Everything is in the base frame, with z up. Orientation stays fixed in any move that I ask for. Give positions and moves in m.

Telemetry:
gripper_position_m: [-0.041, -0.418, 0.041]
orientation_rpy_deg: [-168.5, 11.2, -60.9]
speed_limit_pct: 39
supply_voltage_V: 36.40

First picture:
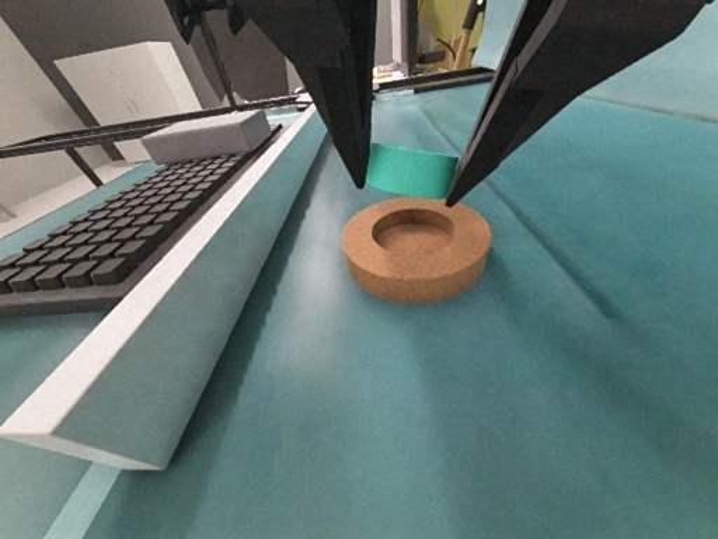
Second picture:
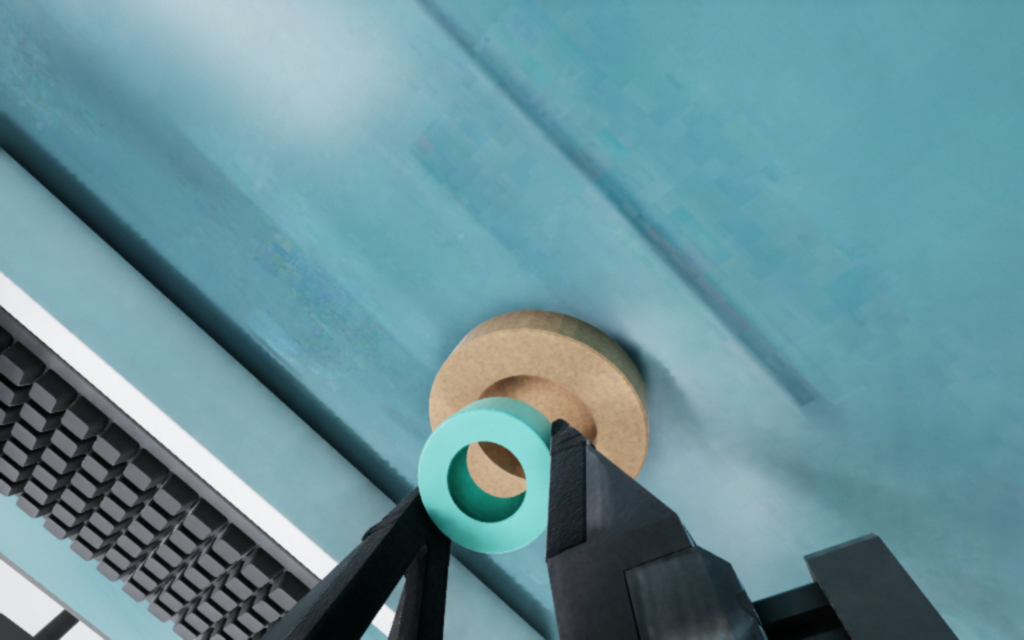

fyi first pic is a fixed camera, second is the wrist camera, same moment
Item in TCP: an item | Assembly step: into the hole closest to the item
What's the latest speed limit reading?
39%
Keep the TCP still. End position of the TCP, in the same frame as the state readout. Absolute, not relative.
[-0.041, -0.418, 0.041]
